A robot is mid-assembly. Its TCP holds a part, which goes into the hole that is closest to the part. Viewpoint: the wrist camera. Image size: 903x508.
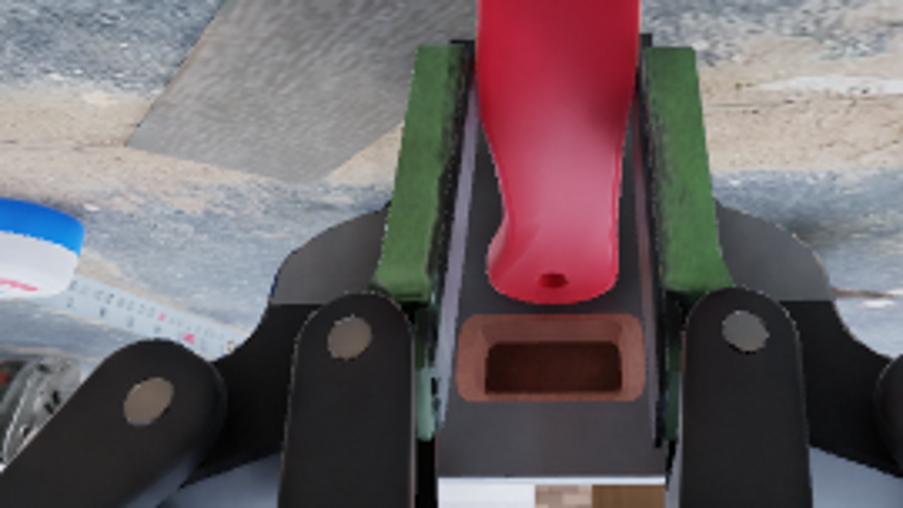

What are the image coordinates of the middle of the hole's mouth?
[550, 356]
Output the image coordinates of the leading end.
[552, 288]
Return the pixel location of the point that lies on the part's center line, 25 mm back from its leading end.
[552, 237]
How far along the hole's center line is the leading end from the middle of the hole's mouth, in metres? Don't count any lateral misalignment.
Unclear when looking along the axis: roughly 0.0000 to 0.0060 m. A side view would help.
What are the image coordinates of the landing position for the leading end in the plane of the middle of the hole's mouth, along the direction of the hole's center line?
[552, 291]
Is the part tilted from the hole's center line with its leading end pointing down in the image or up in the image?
down
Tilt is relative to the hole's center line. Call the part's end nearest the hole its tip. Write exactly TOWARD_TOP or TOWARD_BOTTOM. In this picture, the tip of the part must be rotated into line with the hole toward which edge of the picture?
TOWARD_TOP
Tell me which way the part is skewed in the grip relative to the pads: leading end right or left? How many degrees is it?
1° left
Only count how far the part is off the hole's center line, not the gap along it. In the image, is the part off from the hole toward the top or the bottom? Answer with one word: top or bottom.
top
